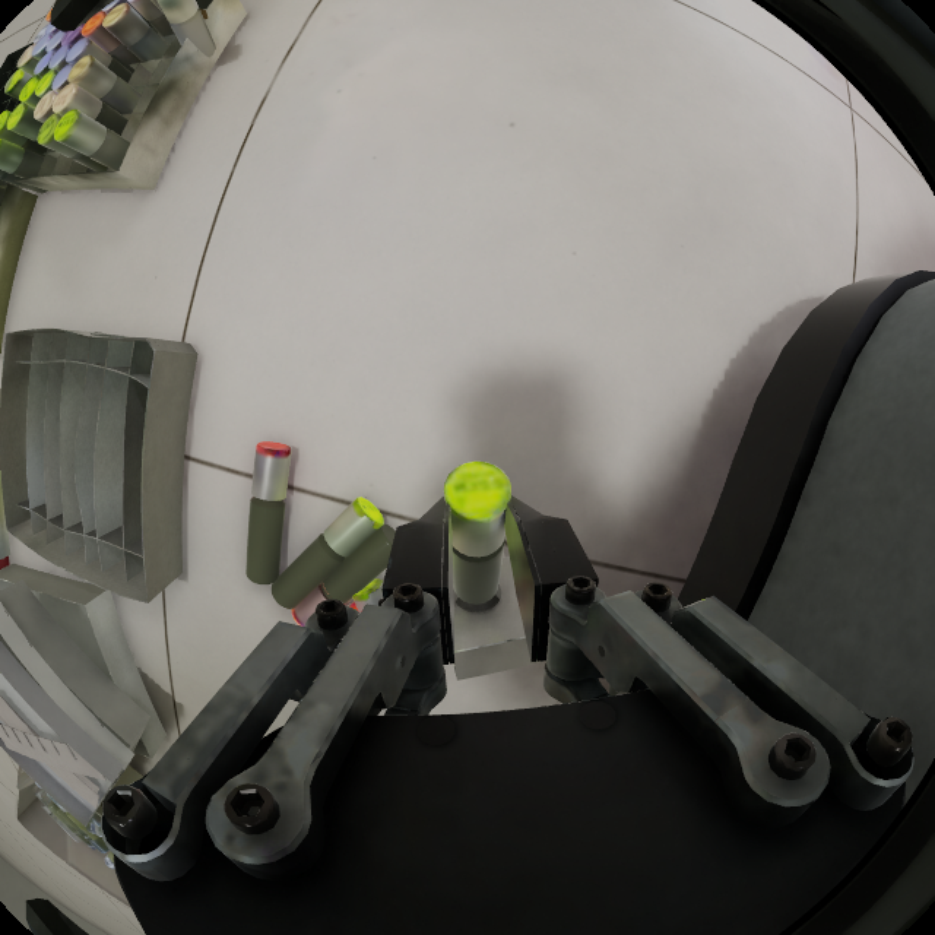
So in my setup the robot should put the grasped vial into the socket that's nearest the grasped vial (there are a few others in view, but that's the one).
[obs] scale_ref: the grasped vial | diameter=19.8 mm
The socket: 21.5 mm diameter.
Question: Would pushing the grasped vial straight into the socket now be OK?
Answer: No. Tilt the grasped vial's back end 17° farther from the camera, pivoting on its leading end. Move the grasped vial 2 mm closer to the camera. Then slide it straight in.

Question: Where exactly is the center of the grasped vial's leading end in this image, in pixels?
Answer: [475, 584]

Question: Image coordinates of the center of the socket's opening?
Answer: [477, 592]

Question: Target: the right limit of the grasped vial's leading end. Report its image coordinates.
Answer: [497, 583]

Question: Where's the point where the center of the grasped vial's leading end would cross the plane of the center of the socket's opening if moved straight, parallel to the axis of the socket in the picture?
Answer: [476, 589]
